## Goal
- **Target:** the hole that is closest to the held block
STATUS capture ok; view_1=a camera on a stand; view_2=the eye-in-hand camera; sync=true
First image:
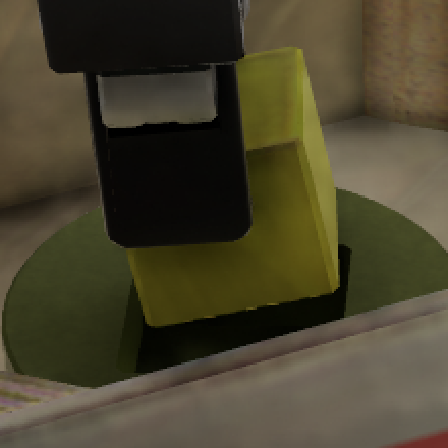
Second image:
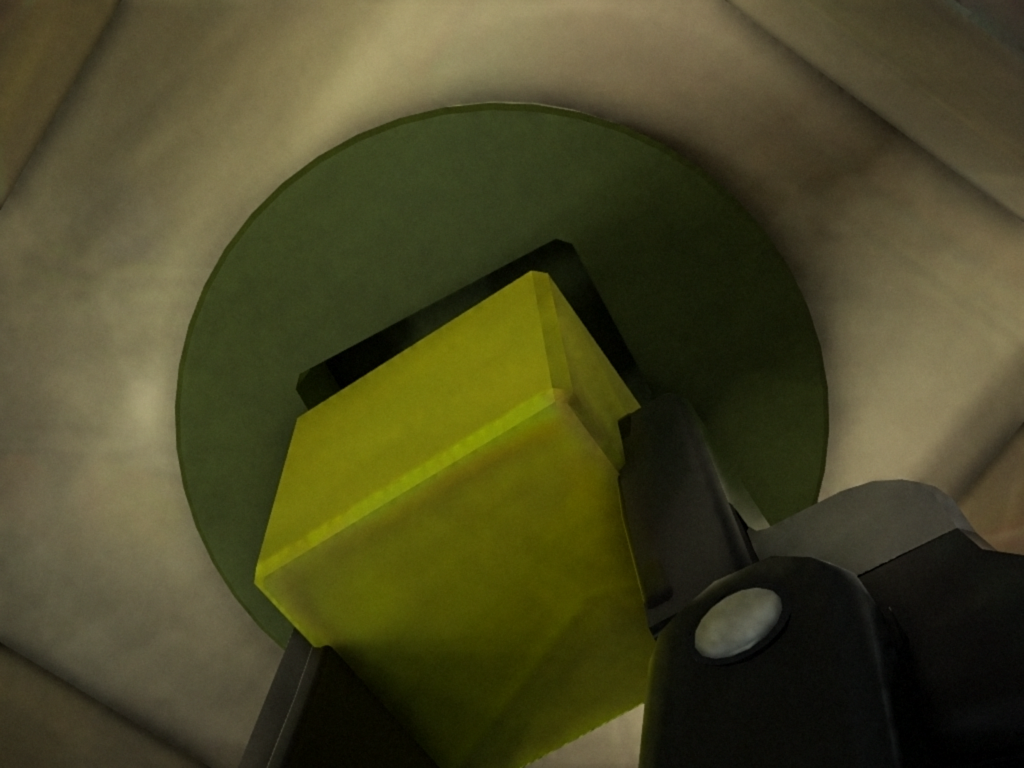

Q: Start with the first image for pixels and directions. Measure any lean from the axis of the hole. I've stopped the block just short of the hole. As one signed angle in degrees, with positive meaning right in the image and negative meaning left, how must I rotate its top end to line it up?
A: 11°
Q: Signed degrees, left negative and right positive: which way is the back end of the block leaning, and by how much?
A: -11°
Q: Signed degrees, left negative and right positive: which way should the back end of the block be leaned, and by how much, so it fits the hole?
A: +11°
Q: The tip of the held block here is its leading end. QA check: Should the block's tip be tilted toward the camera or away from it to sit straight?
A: The tip should be tilted 4° away from the camera.
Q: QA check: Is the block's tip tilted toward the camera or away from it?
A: The tip is tilted 4° toward the camera.
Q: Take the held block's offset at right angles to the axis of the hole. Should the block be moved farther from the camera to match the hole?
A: Yes
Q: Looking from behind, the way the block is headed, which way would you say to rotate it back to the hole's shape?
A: Clockwise.
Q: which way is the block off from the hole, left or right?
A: right
